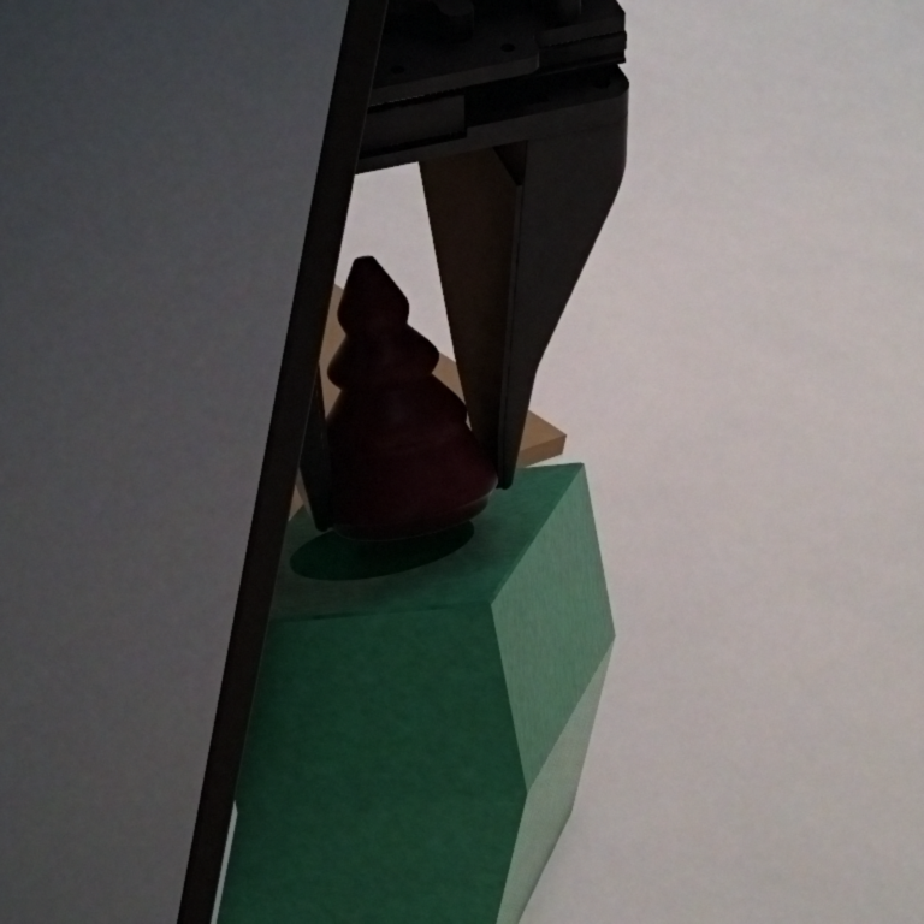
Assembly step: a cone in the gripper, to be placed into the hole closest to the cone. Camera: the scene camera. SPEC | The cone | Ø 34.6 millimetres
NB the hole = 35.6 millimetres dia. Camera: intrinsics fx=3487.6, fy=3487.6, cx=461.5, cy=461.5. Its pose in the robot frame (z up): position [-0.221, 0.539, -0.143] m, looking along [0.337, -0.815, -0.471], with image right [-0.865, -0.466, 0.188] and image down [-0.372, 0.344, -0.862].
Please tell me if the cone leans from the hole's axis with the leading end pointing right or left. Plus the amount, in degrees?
left, 1°

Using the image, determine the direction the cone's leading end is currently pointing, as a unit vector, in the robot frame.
[-0.43, 0.07, -0.90]

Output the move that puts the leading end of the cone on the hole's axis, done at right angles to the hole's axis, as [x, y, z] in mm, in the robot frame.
[6.2, 1.5, -2.8]

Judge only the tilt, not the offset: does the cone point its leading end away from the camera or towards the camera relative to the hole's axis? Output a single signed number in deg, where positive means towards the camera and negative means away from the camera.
4

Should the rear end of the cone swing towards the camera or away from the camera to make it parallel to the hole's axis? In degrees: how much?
towards, 4°

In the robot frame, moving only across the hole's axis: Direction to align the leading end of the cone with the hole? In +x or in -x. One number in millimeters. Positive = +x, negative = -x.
6.2

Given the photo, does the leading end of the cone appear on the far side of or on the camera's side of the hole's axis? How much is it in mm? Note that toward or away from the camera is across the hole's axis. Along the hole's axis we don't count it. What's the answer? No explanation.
camera's side, 2.5 mm

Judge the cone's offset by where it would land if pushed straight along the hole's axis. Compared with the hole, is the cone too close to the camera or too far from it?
Too close

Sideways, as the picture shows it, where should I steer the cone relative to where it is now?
Further left

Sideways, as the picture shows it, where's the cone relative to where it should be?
Too far right

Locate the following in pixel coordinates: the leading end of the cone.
(412, 523)

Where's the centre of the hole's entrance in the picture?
(381, 545)

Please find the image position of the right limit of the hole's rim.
(474, 527)

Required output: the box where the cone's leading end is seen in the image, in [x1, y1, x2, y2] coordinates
[336, 500, 489, 546]

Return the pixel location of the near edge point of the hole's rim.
(387, 575)

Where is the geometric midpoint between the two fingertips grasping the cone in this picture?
(401, 492)

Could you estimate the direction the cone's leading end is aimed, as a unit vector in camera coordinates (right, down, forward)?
[0.17, 0.96, 0.22]

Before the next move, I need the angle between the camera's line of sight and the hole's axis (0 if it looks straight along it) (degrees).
72°

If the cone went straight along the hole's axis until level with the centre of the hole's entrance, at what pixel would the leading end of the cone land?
(416, 542)

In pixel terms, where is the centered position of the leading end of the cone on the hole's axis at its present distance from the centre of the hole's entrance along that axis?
(377, 525)

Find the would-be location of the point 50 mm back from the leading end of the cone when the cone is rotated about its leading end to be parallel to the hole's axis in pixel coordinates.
(362, 269)

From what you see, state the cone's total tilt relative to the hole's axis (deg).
4°
